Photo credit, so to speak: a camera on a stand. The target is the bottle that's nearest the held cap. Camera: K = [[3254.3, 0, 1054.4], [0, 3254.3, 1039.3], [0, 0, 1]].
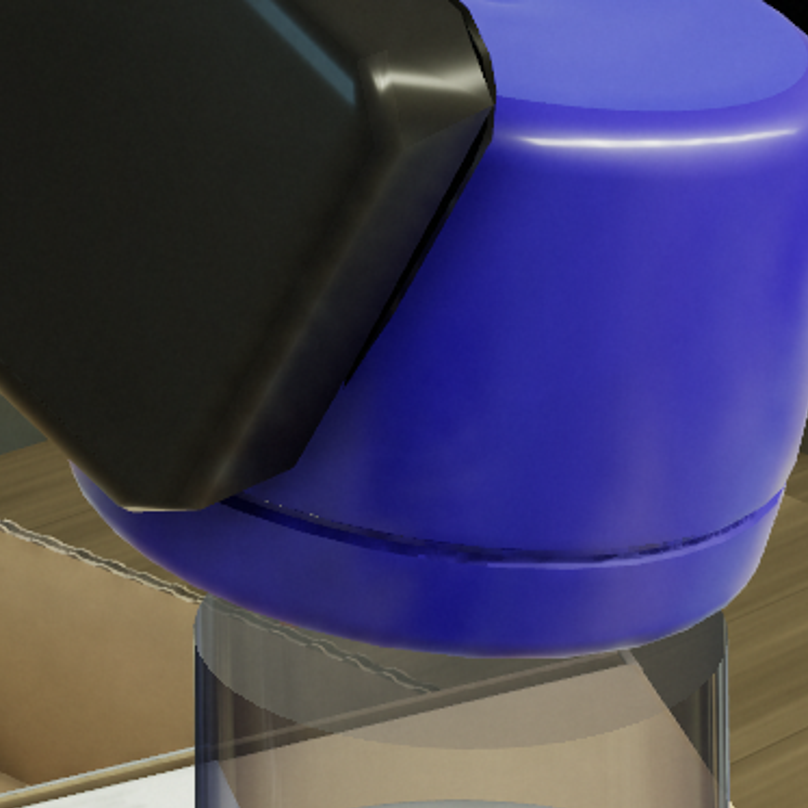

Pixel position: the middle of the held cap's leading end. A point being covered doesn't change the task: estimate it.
(420, 501)
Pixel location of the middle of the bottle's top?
(462, 622)
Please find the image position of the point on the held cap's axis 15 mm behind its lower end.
(468, 160)
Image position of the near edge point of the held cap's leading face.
(419, 661)
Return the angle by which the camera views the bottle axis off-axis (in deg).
63.8
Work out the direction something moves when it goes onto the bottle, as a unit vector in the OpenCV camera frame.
[-0.09, 0.83, 0.54]
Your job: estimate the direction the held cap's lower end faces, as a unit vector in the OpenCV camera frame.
[-0.23, 0.82, 0.52]
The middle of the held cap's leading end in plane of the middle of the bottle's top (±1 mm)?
no
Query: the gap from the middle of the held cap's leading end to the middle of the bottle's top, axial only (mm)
5.6
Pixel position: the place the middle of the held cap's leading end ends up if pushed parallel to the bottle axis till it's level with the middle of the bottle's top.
(422, 620)
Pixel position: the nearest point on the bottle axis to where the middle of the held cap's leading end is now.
(461, 503)
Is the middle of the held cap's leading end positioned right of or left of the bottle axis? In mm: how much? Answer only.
1.7 mm left
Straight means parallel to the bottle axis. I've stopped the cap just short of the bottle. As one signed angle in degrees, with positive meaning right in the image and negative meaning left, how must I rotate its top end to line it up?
-7.8°
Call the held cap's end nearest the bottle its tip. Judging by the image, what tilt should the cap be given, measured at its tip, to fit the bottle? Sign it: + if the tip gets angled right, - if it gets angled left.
7.8°
